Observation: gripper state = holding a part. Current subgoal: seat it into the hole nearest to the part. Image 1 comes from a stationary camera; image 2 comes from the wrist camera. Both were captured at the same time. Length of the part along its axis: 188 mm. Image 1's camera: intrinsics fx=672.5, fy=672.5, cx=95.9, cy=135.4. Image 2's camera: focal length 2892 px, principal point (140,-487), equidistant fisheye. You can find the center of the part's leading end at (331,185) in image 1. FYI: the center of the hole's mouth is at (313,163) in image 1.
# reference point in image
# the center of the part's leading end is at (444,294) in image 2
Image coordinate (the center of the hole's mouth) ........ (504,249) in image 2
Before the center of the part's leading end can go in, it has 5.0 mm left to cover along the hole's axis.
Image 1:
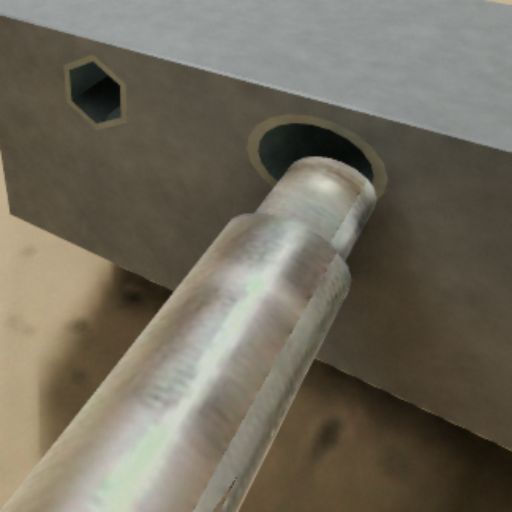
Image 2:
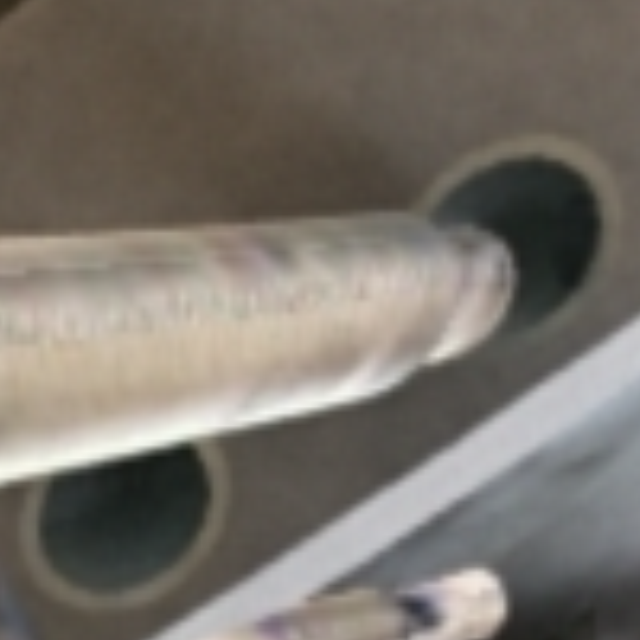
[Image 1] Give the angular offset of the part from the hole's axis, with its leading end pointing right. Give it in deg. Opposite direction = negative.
-1
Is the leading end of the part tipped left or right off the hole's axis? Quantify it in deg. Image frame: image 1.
1° left
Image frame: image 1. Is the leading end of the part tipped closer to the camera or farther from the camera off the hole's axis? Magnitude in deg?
0°
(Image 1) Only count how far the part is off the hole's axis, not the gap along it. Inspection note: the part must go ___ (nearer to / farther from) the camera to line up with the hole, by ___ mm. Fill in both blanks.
Farther from, 2.4 mm
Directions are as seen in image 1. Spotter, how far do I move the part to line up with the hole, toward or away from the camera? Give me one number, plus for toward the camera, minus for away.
-2.4 mm
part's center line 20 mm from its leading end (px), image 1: (272,275)
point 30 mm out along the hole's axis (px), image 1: (217,289)
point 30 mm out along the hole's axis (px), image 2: (361,272)
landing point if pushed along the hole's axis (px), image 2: (466,289)
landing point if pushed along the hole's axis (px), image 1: (344,167)
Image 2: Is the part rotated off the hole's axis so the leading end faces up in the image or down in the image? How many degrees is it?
0°
